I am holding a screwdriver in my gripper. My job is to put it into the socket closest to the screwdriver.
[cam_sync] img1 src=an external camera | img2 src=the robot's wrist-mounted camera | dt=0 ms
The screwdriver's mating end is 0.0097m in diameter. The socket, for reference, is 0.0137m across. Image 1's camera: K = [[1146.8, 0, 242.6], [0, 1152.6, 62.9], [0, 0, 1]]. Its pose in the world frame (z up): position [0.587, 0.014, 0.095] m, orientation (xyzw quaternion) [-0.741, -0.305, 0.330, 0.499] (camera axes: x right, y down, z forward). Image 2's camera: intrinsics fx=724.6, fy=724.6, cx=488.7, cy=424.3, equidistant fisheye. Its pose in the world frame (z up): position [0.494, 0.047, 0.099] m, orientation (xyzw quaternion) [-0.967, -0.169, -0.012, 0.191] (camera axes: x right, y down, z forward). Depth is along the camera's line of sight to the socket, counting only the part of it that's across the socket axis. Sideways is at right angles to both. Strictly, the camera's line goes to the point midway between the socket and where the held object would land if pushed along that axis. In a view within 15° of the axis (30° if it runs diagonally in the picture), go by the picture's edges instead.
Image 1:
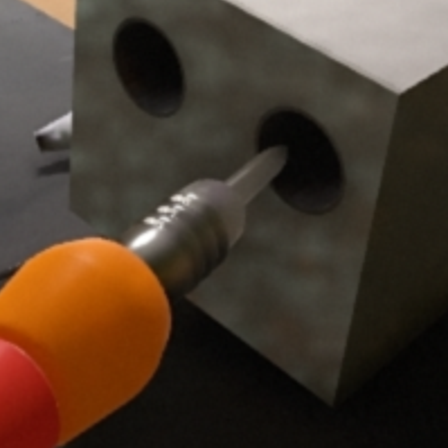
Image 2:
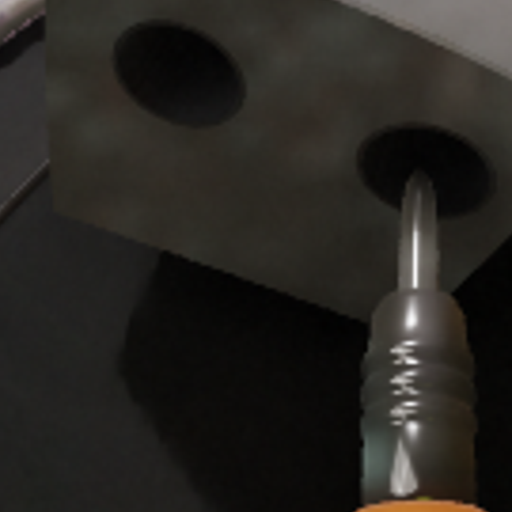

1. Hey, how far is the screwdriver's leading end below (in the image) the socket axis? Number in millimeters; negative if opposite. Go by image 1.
-2.2
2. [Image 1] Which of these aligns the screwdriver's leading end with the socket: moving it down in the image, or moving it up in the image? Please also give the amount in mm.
2.2 mm down
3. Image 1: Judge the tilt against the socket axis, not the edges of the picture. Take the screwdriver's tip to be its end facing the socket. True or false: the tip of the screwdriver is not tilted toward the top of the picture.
False
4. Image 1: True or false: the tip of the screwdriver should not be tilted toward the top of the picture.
True
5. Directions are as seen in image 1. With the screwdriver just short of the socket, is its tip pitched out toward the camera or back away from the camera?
Back away from the camera
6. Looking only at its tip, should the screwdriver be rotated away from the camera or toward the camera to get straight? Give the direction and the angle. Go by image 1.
Toward the camera, 9°
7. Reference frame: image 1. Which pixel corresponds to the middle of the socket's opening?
x=298, y=160
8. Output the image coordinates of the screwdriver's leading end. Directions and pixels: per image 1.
x=285, y=148
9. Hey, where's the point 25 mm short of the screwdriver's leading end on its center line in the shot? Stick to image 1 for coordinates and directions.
x=176, y=244
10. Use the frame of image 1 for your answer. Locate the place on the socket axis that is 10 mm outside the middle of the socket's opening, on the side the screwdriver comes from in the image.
x=246, y=192
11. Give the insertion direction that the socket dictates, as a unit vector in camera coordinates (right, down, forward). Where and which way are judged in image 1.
[0.67, -0.33, 0.67]
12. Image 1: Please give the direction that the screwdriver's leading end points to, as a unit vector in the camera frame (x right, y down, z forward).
[0.51, -0.36, 0.78]
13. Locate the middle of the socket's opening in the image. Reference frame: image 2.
x=425, y=174
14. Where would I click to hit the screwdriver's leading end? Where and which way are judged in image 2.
x=419, y=170
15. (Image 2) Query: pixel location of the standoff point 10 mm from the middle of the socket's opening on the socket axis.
x=404, y=249
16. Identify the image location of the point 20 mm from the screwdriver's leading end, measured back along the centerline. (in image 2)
x=418, y=347
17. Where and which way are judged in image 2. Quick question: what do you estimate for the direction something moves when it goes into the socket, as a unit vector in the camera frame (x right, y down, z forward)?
[0.16, -0.91, 0.38]
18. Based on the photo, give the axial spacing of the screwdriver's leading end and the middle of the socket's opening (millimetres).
1.6
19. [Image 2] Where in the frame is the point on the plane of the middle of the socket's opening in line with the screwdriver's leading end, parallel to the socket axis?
x=423, y=159
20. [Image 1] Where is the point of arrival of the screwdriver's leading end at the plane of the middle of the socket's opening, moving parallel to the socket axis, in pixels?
x=293, y=144
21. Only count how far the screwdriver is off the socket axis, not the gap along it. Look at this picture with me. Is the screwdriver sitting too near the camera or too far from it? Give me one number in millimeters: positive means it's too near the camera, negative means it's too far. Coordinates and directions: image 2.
+2.2 mm
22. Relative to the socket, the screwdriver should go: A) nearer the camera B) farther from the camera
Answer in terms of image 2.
B
